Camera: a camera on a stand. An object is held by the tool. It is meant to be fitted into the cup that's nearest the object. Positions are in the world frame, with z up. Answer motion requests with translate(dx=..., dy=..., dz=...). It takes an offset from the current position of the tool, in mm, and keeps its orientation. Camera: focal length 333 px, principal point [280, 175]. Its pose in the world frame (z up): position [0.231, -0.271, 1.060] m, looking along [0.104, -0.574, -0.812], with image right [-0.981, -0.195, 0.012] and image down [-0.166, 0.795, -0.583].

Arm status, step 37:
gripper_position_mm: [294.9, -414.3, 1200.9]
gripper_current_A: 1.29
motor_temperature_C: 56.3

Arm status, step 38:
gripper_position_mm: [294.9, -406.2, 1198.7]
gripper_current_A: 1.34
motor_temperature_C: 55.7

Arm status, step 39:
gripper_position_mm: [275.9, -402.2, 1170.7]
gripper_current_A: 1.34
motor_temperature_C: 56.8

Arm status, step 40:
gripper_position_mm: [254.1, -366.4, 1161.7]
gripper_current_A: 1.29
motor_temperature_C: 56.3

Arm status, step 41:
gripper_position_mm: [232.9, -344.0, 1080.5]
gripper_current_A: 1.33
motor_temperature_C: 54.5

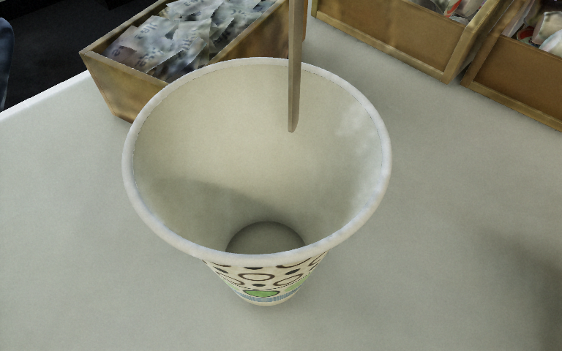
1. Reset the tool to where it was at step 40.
translate(dx=21.2, dy=-22.4, dz=81.2)
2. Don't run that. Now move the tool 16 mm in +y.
translate(dx=0.0, dy=16.0, dz=0.0)
